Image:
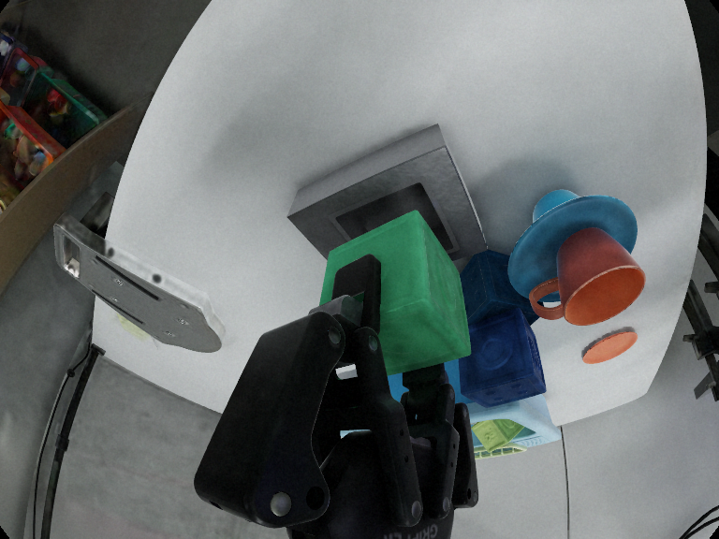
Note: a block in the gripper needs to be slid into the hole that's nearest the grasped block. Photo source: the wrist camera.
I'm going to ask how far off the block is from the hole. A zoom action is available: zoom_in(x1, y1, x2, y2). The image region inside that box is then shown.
zoom_in(250, 70, 560, 380)
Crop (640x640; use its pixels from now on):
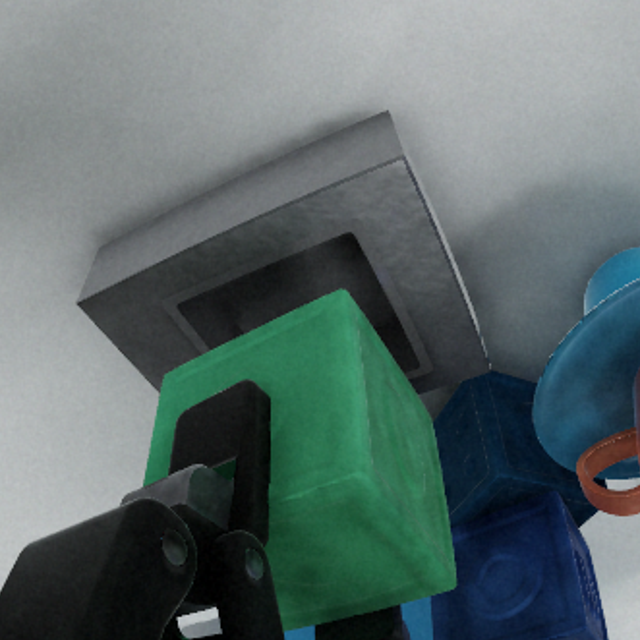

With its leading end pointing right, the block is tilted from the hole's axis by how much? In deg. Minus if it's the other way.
-1.5

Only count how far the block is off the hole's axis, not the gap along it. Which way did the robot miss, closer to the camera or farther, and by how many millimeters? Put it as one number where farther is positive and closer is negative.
-4.0 mm

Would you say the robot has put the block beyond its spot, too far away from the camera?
No

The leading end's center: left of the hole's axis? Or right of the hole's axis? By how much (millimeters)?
0.2 mm left

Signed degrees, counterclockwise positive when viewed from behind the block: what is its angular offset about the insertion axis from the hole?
+4.5

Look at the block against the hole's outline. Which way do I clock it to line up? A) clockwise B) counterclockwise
A

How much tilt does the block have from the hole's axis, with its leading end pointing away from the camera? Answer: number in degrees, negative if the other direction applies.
0.4

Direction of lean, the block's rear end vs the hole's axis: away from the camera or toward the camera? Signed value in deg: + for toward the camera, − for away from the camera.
0.4

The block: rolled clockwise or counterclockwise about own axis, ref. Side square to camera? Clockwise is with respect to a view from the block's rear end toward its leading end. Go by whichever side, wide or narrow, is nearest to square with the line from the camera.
Counterclockwise
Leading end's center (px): (302, 394)
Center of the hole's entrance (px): (303, 336)
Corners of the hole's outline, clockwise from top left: (173, 305), (352, 230), (422, 367), (265, 418)
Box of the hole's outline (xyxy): [173, 230, 422, 418]
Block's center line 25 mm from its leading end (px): (304, 470)
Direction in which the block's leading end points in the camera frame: [0.06, -0.74, 0.66]
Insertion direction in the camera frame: [0.09, -0.75, 0.66]
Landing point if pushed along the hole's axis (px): (302, 326)
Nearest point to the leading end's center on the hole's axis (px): (303, 404)
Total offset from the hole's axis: 4.0 mm
